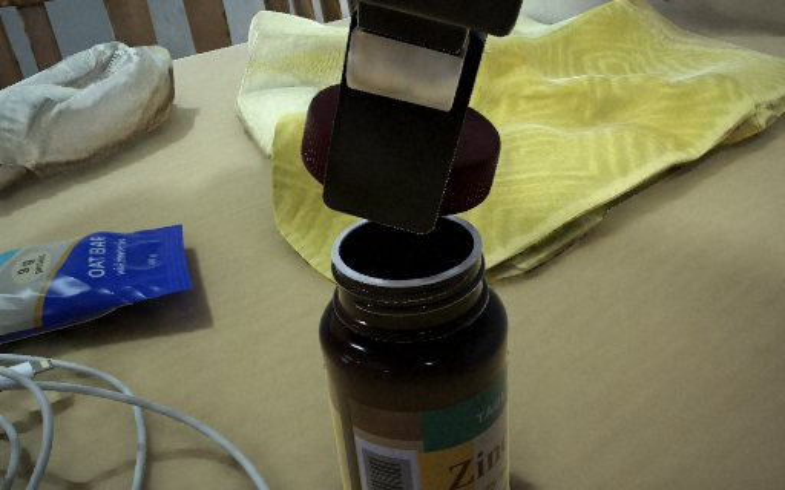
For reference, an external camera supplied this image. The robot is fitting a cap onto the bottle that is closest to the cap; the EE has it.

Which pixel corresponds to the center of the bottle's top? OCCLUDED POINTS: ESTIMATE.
(406, 243)

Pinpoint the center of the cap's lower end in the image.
(396, 164)

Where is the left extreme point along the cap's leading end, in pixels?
(300, 150)

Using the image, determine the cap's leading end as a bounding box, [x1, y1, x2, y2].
[301, 121, 490, 217]

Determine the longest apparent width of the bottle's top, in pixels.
152

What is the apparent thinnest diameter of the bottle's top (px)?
75

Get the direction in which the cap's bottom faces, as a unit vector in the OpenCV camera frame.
[-0.19, 0.82, 0.55]

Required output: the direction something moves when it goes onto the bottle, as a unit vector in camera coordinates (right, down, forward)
[0.08, 0.87, 0.49]

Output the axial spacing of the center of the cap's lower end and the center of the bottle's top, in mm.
21.5

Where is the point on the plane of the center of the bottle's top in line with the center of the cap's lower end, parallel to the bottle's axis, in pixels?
(404, 251)

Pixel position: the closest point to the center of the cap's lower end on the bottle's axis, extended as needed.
(399, 158)

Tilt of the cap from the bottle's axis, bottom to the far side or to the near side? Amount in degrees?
5° to the far side

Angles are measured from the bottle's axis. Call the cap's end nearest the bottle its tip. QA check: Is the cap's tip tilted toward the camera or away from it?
The tip is tilted 5° away from the camera.

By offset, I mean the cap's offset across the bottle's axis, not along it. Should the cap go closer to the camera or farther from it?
Farther

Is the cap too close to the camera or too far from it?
Too close

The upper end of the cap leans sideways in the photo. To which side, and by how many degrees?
Right, 15°
